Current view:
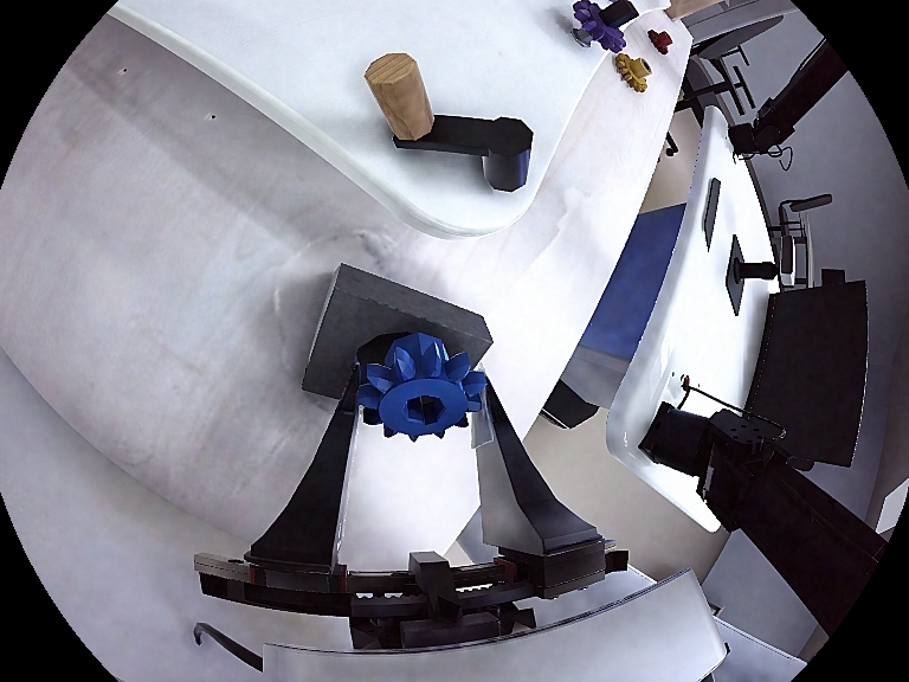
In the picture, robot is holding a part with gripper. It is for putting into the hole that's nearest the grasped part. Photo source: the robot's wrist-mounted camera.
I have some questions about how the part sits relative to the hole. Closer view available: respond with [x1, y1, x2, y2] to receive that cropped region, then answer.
[290, 250, 550, 510]
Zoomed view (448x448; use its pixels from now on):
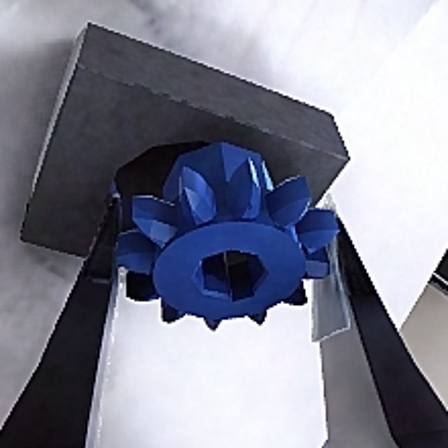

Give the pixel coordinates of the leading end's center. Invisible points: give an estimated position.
(218, 184)

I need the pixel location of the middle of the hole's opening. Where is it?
(187, 207)

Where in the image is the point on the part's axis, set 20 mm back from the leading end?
(225, 242)

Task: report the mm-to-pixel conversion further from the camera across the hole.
2.6

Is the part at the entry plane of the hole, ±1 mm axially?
No

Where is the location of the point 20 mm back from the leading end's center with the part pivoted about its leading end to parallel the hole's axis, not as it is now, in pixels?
(225, 241)

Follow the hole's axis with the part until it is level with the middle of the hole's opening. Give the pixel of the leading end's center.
(216, 169)

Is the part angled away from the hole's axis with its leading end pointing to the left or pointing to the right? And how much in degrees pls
0°

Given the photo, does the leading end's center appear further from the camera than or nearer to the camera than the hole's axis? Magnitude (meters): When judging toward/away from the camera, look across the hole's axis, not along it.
0.0130 m nearer

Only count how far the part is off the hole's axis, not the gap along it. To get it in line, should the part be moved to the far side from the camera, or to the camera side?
To the far side from the camera, 13.0 mm.
